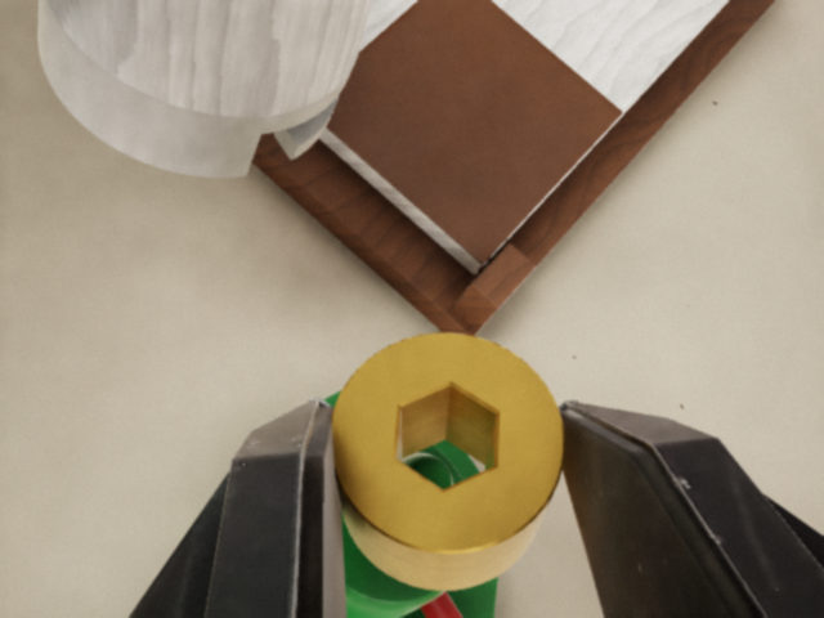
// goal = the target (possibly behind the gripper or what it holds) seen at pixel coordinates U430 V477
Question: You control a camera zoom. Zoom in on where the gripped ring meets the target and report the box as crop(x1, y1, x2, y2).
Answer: crop(300, 278, 640, 618)
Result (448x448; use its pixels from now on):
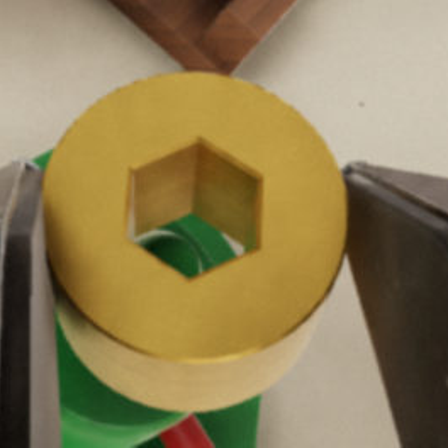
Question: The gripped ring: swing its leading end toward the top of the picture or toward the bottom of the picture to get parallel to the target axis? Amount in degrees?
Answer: 2 degrees up
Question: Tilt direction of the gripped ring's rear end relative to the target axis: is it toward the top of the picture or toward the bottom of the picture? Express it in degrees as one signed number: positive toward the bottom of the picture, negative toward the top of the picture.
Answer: -2
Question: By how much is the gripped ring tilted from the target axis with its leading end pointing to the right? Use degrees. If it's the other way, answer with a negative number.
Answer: 18
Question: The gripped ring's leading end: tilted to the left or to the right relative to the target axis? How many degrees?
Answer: 18 degrees right
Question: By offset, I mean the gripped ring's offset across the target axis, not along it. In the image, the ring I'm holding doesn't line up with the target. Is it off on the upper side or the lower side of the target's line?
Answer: lower
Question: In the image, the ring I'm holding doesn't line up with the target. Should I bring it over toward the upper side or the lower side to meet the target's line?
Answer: upper
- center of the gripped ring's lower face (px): (187, 274)
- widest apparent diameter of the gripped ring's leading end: 272 px
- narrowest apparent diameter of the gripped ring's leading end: 260 px
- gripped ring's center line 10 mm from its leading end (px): (190, 236)
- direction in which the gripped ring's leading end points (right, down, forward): [0.00, 0.51, 0.86]
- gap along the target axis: 5.4 mm
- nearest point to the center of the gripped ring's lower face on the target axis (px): (190, 246)
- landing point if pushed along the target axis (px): (168, 289)
